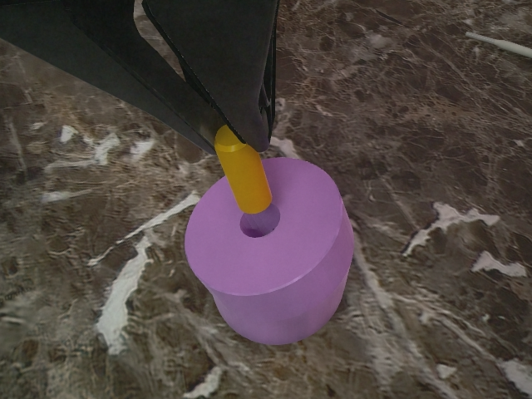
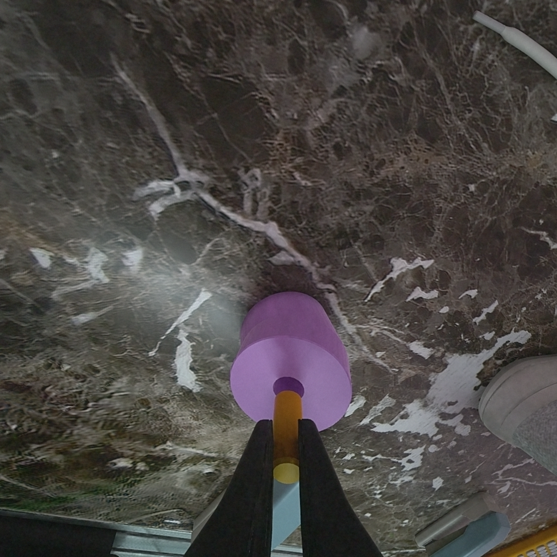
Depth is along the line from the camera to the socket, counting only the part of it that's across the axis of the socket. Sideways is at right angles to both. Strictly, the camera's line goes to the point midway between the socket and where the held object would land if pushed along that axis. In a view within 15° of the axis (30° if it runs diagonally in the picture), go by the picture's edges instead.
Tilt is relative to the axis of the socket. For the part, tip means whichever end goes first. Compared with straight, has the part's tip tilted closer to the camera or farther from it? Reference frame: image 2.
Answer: Farther from the camera.

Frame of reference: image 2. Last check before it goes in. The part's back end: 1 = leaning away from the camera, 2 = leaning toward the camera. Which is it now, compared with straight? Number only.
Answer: 2

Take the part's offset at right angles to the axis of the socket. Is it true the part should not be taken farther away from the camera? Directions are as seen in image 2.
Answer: No

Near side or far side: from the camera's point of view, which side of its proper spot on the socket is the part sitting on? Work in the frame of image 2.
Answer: Near side

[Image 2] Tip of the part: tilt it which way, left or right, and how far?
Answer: 7° to the right

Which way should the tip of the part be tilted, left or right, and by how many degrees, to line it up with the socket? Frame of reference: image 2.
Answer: Right, 7 degrees
